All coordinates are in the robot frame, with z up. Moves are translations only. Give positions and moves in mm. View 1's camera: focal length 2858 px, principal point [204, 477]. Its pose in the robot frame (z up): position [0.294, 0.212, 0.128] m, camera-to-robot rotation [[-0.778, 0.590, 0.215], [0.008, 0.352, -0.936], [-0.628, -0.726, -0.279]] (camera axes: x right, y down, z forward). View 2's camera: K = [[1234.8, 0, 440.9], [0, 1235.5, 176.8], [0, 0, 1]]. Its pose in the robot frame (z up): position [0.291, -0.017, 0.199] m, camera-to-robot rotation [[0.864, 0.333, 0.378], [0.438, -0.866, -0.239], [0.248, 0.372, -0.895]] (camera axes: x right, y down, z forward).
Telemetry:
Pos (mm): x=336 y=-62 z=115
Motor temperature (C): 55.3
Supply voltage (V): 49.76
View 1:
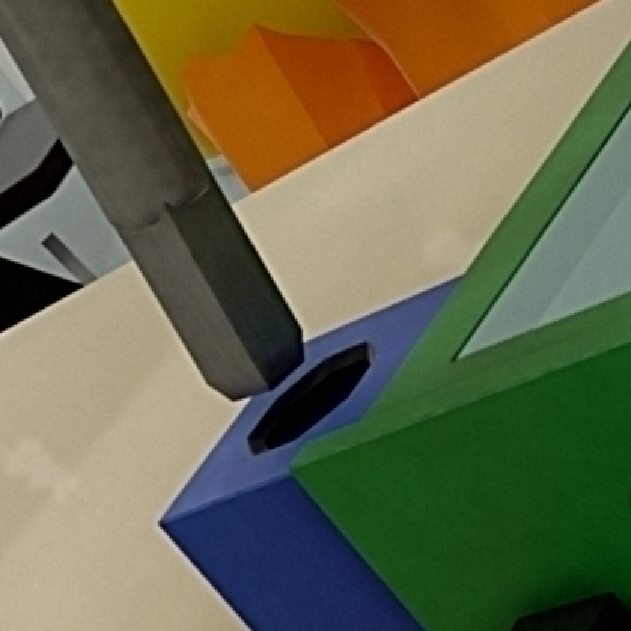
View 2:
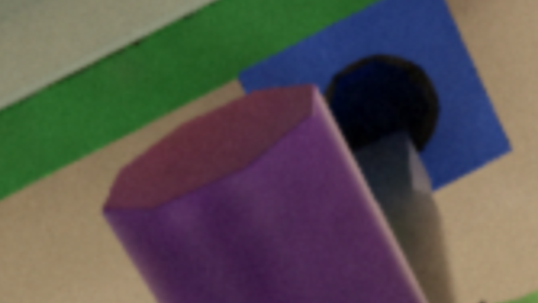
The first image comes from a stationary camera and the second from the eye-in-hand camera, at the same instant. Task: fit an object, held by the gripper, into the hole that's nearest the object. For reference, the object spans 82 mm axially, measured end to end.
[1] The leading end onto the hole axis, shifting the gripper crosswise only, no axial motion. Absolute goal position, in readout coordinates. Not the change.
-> x=333 y=-57 z=115
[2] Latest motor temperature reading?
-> 55.3 C
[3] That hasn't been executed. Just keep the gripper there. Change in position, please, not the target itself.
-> x=0 y=0 z=0
